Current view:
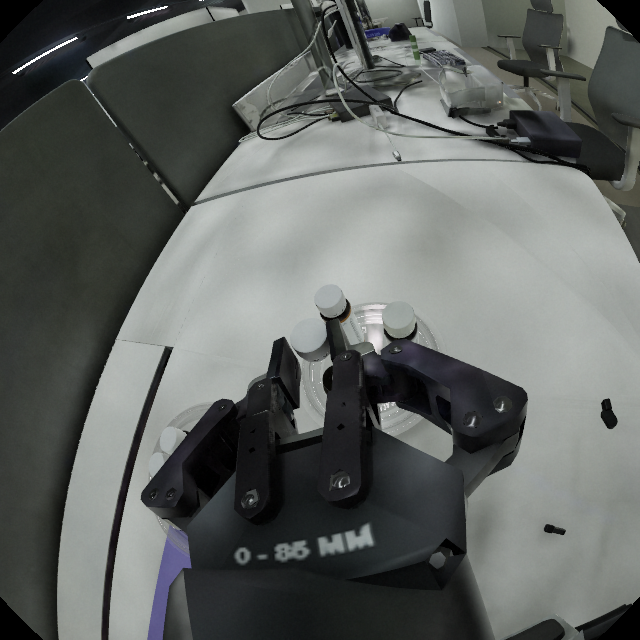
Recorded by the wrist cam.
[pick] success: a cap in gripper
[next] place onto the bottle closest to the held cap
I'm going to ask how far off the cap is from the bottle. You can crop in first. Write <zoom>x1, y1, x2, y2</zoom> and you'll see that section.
<zoom>270, 290, 380, 400</zoom>
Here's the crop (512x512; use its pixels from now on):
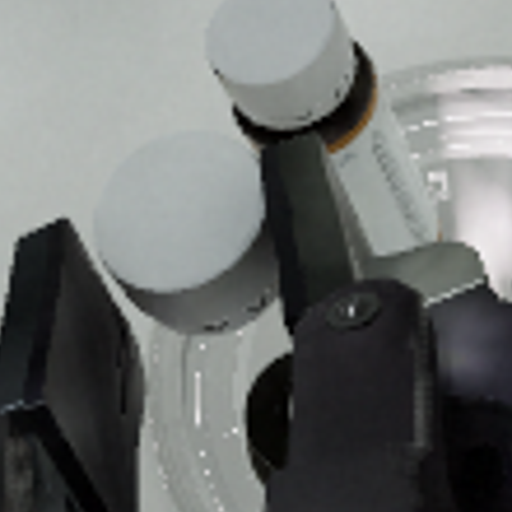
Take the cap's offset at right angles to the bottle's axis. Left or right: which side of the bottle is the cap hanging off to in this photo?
left
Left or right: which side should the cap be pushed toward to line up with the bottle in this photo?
right
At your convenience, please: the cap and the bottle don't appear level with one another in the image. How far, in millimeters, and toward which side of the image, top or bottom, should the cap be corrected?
Toward the bottom, 9.4 mm
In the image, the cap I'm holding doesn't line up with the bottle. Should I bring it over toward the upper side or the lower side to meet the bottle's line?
lower
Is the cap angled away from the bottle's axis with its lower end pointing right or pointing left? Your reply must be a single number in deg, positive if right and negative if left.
-1.8
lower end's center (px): (214, 259)
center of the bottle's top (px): (307, 407)
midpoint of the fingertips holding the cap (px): (205, 250)
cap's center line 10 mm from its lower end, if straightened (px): (185, 222)
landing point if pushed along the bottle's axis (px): (283, 348)
